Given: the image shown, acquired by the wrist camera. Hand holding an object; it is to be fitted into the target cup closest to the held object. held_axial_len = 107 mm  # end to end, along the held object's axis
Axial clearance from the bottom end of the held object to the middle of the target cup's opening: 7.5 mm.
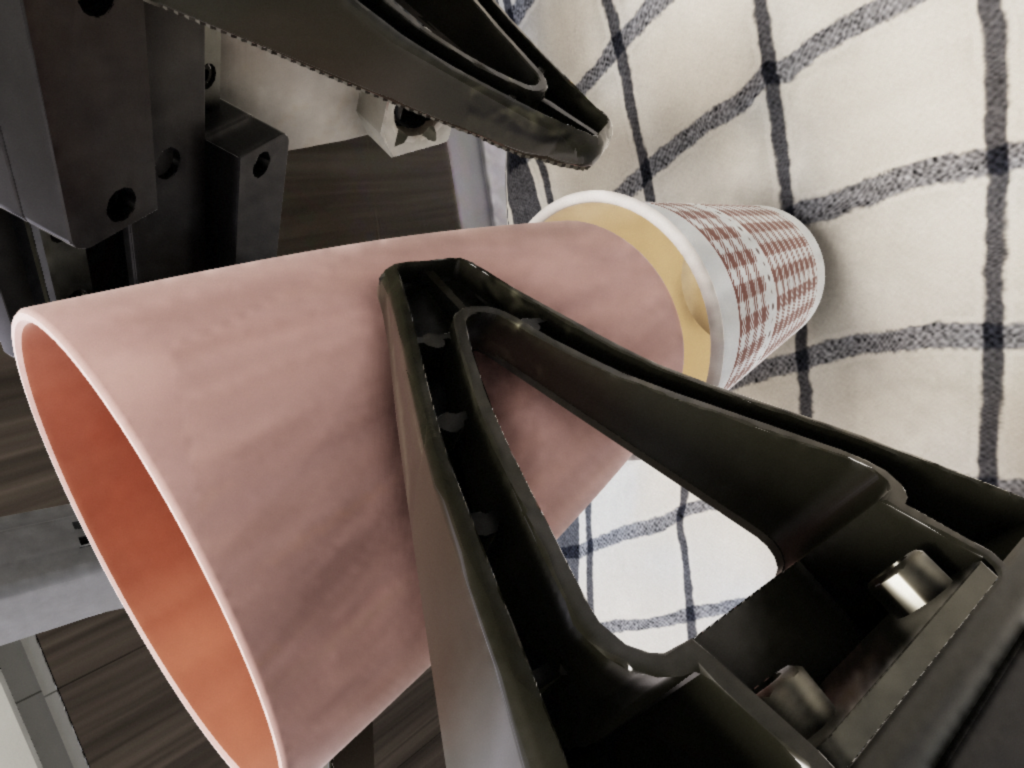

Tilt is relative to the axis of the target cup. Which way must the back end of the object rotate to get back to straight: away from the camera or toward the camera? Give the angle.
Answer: Away from the camera, 3°
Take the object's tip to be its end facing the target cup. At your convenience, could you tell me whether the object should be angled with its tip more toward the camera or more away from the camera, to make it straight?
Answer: Toward
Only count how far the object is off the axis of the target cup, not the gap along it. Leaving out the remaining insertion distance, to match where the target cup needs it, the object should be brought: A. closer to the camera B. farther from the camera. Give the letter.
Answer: B
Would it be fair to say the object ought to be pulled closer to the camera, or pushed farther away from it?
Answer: pushed
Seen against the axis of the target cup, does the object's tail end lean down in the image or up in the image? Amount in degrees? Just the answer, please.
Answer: down, 5°
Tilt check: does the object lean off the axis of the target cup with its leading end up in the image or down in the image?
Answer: up
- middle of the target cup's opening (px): (592, 333)
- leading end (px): (580, 335)
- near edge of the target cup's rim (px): (701, 295)
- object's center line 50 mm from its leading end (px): (438, 409)
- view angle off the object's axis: 40°
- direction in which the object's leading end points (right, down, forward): [0.65, -0.35, 0.67]
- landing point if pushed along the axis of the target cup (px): (599, 329)
